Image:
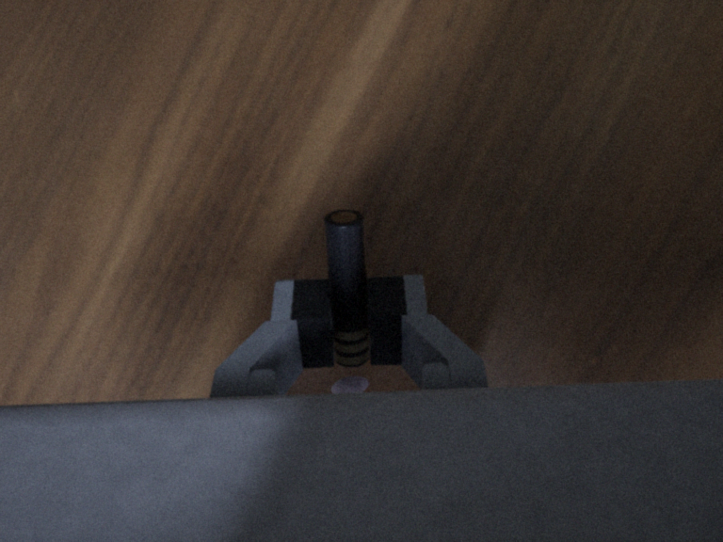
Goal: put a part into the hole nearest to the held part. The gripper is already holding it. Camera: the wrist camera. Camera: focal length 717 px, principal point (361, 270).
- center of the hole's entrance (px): (349, 386)
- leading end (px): (352, 360)
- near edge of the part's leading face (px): (354, 371)
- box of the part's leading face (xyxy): [334, 349, 370, 371]
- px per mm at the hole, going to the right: 3.5
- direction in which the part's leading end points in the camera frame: [0.04, 0.87, 0.50]
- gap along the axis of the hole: 9 mm
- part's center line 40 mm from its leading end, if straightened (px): (324, 227)
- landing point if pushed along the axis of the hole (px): (357, 386)

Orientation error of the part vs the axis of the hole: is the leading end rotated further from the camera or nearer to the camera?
further

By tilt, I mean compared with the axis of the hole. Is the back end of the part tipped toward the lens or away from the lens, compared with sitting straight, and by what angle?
Toward the lens, 8°

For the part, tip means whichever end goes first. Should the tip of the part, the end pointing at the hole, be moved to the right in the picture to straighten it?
Yes

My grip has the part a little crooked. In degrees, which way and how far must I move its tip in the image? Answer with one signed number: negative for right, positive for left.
-7°
